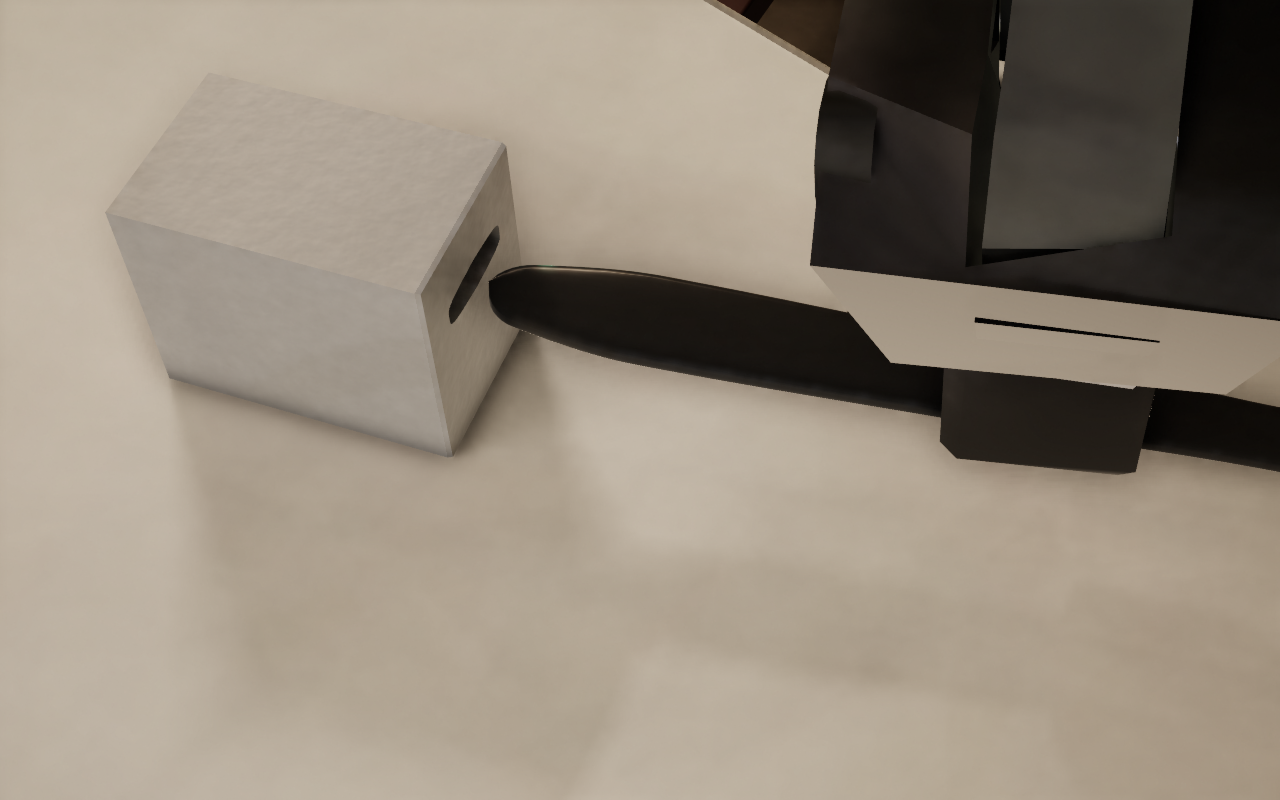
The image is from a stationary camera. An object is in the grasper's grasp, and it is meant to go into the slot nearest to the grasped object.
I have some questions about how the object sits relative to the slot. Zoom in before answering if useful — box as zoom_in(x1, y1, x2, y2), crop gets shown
zoom_in(260, 70, 790, 600)
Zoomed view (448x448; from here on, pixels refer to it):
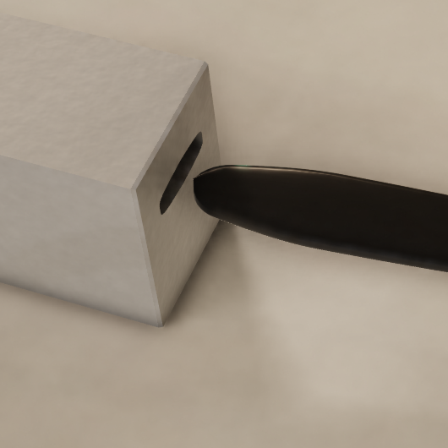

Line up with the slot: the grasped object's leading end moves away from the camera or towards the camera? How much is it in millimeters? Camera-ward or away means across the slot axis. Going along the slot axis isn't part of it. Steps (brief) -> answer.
Leading end at (193, 185), slot at (181, 172)
Gap along the axis ≈ 1.7 mm
Pushed straight in, it lands at (182, 182)
Its miss has a component of 3.6 px away from the camera
Scale that way ≈ 2.47 px/mm
Offset = 3.6 / 2.47 = 1.5 mm
Answer: 1.5 mm towards

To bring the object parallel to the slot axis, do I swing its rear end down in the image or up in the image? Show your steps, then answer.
Leading end at (193, 185)
30 mm back along its center line: (407, 224)
If it were straight, that would be at (401, 239)
The difference has a component of 16.1 px up in the image
At about 7.5 px/mm, that's 16.1 / 7.5 = 2.1 mm
Its rear end leans asin(2.1 / 30) = 4° that way, so its leading end points down in the image
Answer: Down

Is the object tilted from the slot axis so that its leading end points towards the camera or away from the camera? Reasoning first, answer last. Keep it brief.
If it were straight, the object would be seen about 71° from end-on
It's seen about 75° from end-on
Its rear end leans 75 - 71 = 4° away from the camera, so its leading end points towards the camera
Answer: Towards

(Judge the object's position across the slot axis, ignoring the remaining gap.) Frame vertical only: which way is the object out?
Toward the bottom

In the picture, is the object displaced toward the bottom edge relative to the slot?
Yes
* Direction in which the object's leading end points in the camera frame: [-0.97, -0.18, 0.17]
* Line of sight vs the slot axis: 70°
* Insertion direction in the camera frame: [-0.94, -0.25, 0.24]
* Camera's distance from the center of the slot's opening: 21.0 cm
